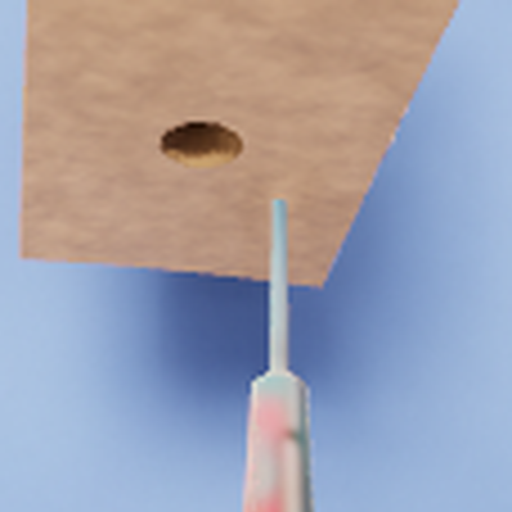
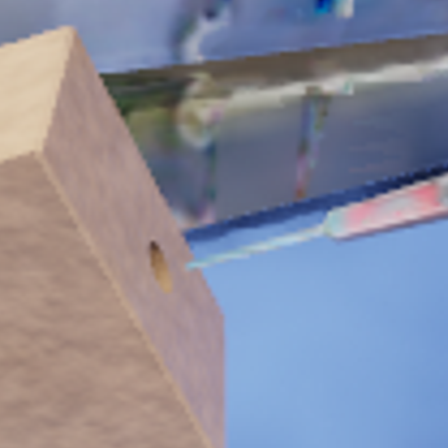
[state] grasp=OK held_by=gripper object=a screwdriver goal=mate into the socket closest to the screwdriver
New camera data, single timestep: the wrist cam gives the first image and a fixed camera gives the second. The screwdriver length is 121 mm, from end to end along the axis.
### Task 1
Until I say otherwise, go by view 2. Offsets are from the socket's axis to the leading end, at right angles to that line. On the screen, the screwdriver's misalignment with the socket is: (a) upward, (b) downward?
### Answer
(b) downward
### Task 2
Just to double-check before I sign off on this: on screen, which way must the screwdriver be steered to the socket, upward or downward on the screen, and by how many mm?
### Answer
Upward, 1.1 mm
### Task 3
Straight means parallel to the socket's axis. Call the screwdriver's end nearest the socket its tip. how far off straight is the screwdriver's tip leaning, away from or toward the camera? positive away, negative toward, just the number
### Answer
-4°
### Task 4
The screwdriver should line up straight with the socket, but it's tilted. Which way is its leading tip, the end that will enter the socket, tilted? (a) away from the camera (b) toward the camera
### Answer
b
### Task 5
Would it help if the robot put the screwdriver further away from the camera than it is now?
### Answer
No
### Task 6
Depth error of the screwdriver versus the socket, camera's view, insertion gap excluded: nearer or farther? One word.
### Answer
farther
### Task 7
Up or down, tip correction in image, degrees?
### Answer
Down 4°
